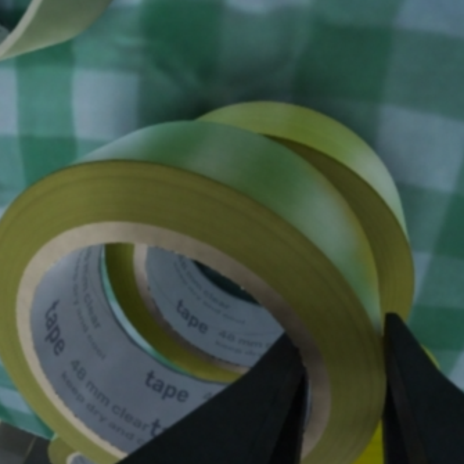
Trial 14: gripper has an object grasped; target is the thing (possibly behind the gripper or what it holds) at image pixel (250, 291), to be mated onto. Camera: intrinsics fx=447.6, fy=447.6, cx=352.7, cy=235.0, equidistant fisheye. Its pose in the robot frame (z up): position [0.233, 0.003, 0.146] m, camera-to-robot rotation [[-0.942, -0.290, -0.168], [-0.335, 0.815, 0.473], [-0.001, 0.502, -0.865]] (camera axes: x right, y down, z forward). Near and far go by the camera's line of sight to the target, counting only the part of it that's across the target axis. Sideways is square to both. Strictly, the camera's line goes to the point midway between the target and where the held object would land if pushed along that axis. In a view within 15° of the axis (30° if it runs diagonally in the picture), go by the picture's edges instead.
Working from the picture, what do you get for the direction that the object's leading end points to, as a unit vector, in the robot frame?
[-0.04, 0.10, -0.99]

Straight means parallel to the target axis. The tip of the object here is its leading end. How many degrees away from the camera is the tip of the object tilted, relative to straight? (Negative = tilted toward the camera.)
5.4°

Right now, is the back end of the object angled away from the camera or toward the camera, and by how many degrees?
Toward the camera, 5.4 degrees

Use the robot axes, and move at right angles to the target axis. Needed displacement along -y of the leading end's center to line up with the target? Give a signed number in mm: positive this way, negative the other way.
-1.7

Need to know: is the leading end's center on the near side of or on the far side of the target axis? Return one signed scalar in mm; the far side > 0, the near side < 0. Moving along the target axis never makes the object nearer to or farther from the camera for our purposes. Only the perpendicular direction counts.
-0.3

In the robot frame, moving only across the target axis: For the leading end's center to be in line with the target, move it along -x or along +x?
-x

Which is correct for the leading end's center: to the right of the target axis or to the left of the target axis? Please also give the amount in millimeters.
left, 14.0 mm

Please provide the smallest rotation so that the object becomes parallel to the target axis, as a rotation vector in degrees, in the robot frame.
[-6, -2, 0]

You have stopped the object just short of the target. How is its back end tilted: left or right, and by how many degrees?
Left, 2.7°

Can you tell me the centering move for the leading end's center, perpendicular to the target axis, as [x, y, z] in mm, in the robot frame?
[-13.9, 1.7, 0.0]

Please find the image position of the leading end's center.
(205, 292)

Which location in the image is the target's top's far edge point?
(213, 385)

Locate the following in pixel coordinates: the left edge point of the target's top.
(103, 231)

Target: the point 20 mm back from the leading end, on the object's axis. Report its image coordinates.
(185, 328)

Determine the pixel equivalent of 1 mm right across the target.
2.9

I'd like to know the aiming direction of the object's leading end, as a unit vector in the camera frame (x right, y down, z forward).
[0.00, -0.41, 0.91]

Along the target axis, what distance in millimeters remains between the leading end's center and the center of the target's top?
9.3 mm

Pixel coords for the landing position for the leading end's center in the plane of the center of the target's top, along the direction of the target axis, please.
(212, 275)
